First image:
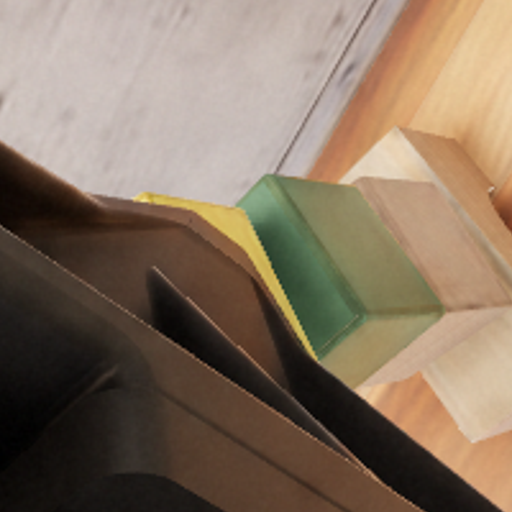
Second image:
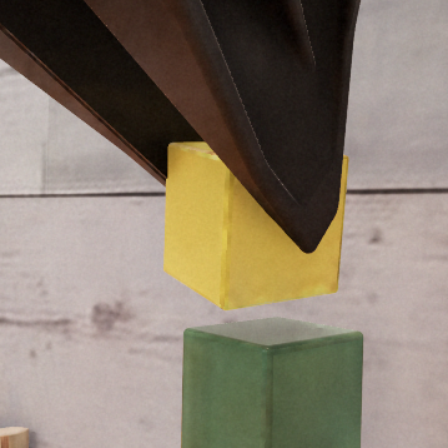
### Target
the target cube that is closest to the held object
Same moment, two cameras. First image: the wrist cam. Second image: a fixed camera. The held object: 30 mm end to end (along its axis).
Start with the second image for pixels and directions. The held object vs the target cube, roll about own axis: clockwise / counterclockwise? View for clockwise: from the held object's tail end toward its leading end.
clockwise
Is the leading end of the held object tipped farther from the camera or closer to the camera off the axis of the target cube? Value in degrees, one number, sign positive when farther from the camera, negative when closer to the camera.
+12
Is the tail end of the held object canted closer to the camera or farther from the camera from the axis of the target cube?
closer
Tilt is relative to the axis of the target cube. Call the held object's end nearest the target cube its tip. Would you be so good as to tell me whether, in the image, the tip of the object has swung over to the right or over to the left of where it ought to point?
It has swung 2° over to the left.
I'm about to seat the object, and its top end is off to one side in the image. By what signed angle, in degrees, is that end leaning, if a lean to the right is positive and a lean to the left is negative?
2°
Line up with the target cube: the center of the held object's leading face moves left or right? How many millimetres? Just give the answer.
right, 6 mm
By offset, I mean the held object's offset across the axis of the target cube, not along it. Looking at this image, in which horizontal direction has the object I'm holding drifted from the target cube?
To the left.
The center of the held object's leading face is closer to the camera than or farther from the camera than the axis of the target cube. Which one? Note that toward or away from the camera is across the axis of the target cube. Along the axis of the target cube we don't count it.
farther
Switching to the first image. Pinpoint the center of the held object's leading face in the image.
(209, 332)
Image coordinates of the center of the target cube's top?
(255, 294)
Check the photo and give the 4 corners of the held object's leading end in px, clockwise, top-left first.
(104, 290), (242, 204), (328, 379), (175, 459)
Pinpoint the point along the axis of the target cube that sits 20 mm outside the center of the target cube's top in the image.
(175, 297)
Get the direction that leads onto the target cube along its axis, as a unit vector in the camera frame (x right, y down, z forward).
[0.65, 0.09, 0.76]
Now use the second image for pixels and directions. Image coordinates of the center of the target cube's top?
(273, 329)
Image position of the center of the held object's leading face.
(248, 282)
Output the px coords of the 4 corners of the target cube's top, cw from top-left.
(180, 327), (277, 315), (367, 331), (267, 347)
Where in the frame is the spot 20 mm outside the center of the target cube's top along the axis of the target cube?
(274, 238)
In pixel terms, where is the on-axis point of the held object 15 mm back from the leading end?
(252, 216)
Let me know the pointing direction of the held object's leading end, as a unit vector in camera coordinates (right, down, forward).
[-0.06, 0.98, 0.20]
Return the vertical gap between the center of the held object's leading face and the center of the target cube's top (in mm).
10 mm
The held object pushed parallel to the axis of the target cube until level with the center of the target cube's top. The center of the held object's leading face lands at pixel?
(247, 327)
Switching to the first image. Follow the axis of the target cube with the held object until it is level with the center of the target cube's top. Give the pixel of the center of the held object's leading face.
(247, 328)
